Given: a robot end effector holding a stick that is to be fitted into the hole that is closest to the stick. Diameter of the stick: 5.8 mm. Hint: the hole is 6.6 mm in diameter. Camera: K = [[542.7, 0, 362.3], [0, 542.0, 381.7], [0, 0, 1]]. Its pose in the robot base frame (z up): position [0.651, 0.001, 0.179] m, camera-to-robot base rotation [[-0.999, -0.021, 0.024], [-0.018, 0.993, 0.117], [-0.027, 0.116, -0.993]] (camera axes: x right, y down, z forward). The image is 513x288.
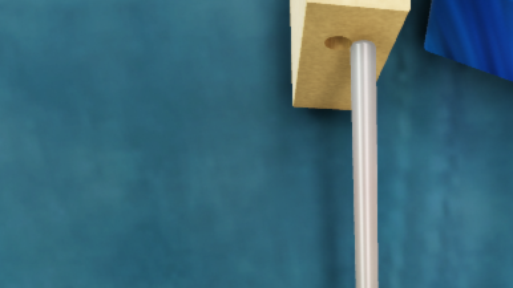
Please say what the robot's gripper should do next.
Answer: Swing the stick's rear end 8° towards the camera, pivoting on its leading end. Shift the stick 5.8 mm left and 4.2 mm away from the camera. Then guide it straight in.

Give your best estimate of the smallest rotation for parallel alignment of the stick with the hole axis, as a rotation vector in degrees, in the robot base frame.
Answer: [8, 0, 0]

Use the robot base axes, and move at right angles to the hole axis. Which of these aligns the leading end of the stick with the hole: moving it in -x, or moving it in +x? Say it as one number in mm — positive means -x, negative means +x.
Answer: -5.9

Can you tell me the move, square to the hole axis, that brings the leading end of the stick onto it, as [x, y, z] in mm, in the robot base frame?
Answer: [5.9, 0.2, -4.0]

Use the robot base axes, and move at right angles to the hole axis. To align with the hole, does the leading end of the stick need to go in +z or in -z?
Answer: -z

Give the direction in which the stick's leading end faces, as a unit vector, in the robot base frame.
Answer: [0.03, -0.99, 0.14]

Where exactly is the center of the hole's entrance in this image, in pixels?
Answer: (338, 43)

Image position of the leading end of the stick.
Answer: (363, 43)

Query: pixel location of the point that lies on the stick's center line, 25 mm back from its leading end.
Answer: (364, 160)

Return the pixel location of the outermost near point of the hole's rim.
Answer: (337, 36)

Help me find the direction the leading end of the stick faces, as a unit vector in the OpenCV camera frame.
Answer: [-0.02, -0.97, -0.25]

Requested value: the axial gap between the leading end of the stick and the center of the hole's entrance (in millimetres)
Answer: 2.0

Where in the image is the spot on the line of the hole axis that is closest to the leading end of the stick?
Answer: (338, 52)

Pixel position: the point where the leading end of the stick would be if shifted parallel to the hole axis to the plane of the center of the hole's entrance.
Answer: (362, 33)

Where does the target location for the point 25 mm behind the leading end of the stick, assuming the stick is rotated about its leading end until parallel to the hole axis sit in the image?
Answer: (364, 156)
